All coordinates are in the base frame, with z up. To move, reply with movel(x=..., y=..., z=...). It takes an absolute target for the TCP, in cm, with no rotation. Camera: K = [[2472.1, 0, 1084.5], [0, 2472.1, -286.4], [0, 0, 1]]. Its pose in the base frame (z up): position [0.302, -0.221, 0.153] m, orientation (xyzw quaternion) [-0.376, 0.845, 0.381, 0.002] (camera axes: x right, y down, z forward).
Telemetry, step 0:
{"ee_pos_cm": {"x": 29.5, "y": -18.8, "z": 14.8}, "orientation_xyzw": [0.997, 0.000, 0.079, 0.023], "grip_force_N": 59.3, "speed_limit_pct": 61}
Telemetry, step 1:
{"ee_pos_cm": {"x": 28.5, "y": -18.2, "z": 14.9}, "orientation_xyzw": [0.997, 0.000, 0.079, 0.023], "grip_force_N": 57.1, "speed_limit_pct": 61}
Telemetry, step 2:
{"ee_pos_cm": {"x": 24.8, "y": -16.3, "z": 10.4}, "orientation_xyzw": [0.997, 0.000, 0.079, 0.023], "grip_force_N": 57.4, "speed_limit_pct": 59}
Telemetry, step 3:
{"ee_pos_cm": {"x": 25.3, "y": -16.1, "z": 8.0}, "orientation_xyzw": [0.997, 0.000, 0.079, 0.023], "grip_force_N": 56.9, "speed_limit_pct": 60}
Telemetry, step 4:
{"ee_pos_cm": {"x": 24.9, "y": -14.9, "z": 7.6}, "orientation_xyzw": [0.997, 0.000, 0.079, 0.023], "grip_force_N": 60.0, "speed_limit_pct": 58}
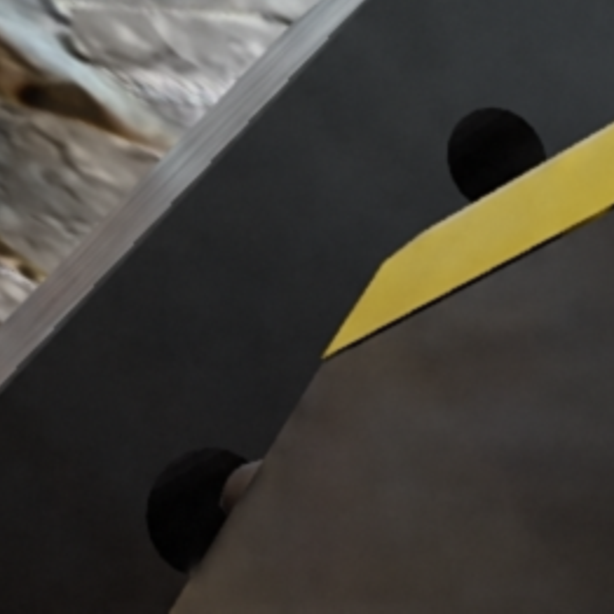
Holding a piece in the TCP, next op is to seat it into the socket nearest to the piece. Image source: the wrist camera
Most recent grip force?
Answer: 60.0 N
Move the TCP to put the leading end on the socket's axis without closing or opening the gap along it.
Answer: movel(x=24.9, y=-14.9, z=7.6)
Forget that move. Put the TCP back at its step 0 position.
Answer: movel(x=29.5, y=-18.8, z=14.8)
